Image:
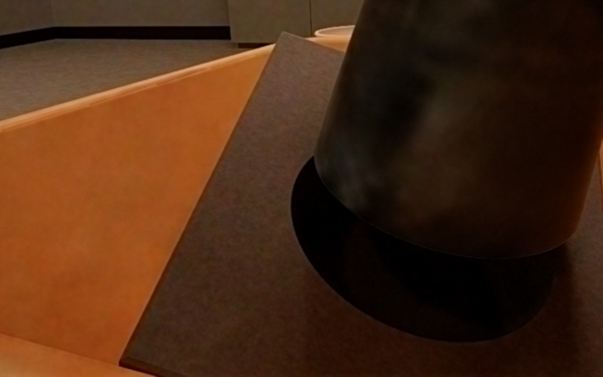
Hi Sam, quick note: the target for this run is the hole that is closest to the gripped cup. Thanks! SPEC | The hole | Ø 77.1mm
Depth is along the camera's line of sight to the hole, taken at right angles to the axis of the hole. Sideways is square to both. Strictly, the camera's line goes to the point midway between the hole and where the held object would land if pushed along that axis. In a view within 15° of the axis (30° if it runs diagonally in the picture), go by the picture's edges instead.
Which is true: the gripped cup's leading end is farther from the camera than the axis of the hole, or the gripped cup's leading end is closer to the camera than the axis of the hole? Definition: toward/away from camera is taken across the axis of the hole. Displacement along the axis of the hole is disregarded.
Farther

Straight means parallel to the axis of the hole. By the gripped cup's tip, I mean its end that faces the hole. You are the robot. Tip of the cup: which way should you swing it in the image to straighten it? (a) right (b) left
b

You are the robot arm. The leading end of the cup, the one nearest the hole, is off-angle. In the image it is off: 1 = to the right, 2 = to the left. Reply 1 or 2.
1

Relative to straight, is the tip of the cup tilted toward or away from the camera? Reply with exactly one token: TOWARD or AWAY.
TOWARD

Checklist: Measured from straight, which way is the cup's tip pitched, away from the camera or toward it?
The tip is pitched 9.2° toward the camera.

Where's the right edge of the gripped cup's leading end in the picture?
(580, 220)

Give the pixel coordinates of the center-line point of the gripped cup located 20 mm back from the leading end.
(463, 113)

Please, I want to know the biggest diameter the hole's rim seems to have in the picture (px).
279

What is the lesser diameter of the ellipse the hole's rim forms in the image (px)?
187

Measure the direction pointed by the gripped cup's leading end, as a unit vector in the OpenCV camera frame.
[-0.14, 0.82, 0.55]

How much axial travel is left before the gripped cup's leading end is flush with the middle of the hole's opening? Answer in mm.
10.4 mm

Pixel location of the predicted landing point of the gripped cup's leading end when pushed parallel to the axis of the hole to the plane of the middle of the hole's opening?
(433, 199)

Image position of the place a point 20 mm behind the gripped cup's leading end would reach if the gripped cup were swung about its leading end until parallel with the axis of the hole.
(471, 122)
